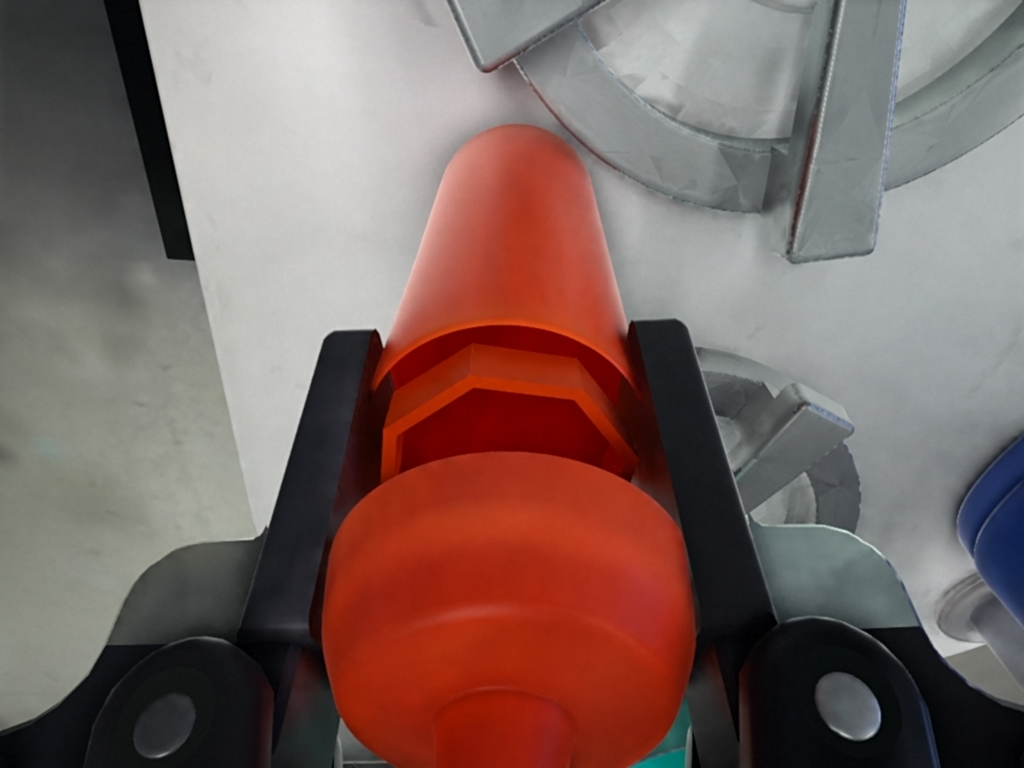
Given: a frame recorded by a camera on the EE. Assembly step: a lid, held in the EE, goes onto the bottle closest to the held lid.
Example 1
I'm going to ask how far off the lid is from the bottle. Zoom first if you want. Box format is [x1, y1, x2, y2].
[230, 198, 800, 768]
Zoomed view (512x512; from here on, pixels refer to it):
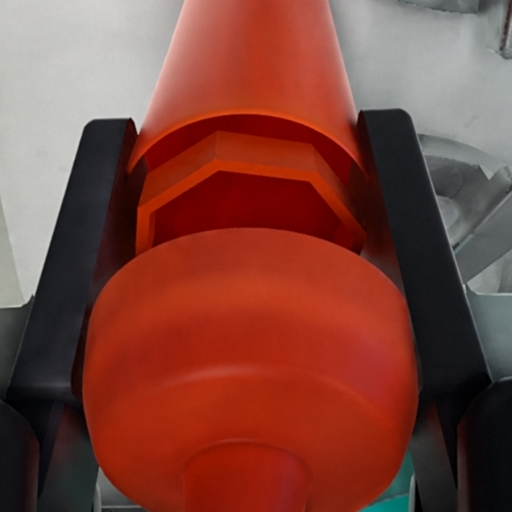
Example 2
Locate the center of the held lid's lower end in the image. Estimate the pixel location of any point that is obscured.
x=251, y=348
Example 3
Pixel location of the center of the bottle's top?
x=248, y=256
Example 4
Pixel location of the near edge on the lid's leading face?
x=250, y=221
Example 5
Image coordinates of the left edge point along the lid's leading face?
x=91, y=347
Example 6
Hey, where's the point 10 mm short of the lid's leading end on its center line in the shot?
x=250, y=435
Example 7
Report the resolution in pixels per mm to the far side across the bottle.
6.0
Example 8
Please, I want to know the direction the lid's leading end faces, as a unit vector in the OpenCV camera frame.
[0.01, -0.53, 0.85]
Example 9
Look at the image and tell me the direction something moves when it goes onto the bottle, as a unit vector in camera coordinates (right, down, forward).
[-0.01, -0.55, 0.83]
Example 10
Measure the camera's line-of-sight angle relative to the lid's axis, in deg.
51
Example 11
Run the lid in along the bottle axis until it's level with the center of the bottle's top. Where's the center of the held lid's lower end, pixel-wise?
x=250, y=277
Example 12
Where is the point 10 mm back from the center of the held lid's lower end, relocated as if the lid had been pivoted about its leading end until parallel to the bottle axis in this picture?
x=252, y=436
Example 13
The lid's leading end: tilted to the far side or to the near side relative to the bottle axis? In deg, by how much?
1° to the far side
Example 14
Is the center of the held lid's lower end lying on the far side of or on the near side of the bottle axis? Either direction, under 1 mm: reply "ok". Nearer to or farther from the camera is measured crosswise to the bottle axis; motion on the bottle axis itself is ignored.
Far side
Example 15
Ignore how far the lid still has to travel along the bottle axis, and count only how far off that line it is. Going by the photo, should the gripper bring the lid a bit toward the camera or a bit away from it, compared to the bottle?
A bit toward the camera, 3.6 mm.
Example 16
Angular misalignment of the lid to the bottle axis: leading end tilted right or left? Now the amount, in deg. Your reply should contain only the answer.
1° right
